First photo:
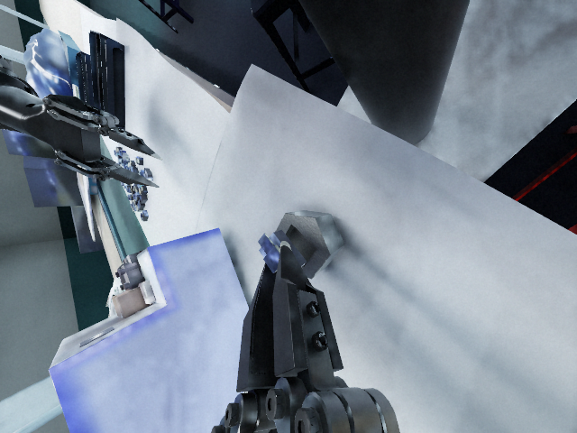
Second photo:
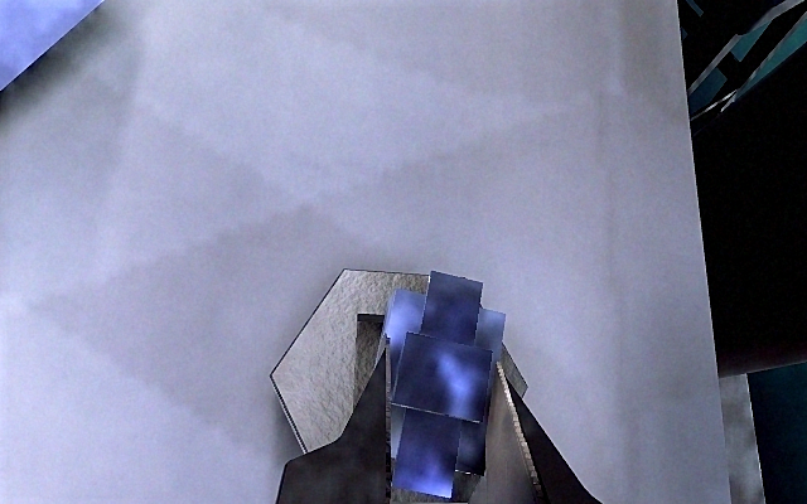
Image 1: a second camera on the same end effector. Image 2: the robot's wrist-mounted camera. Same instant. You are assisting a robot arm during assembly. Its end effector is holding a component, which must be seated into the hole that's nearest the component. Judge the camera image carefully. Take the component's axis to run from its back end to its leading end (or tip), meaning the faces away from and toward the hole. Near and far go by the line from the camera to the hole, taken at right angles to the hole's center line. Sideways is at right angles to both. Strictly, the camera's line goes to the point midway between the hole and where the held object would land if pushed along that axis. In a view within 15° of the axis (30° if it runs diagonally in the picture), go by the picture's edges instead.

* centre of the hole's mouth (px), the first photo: (297, 245)
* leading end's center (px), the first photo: (285, 253)
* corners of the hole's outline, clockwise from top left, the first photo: (291, 224), (317, 248), (303, 267), (280, 242)
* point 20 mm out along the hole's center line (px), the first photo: (280, 252)
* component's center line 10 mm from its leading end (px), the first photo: (276, 258)
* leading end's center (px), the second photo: (426, 384)
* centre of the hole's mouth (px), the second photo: (403, 381)
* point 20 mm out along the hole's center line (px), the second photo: (422, 366)
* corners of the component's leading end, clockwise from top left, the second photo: (388, 300), (489, 323), (467, 473), (357, 450)
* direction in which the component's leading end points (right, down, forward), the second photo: [-0.18, 0.30, 0.94]
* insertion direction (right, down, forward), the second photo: [-0.16, 0.32, 0.93]
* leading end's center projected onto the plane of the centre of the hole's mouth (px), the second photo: (408, 394)
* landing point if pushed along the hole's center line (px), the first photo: (300, 246)

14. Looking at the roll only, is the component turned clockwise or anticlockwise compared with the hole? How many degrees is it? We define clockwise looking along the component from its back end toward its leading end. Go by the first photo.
9° clockwise

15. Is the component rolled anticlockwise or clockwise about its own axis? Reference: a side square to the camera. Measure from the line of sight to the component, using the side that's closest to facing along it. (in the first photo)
anticlockwise

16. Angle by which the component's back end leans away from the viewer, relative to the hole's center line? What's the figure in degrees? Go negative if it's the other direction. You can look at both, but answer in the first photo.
-1

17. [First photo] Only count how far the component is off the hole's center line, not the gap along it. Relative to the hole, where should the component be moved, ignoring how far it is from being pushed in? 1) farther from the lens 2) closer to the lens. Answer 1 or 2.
1

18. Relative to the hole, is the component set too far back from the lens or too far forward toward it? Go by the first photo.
Too far forward toward the lens, 2.2 mm.

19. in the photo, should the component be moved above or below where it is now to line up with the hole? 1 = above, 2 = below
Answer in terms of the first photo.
1

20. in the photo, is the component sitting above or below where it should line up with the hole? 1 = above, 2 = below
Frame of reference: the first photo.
2

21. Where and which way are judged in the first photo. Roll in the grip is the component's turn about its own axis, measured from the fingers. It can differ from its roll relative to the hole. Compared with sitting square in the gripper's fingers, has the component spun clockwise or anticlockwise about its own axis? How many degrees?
0°
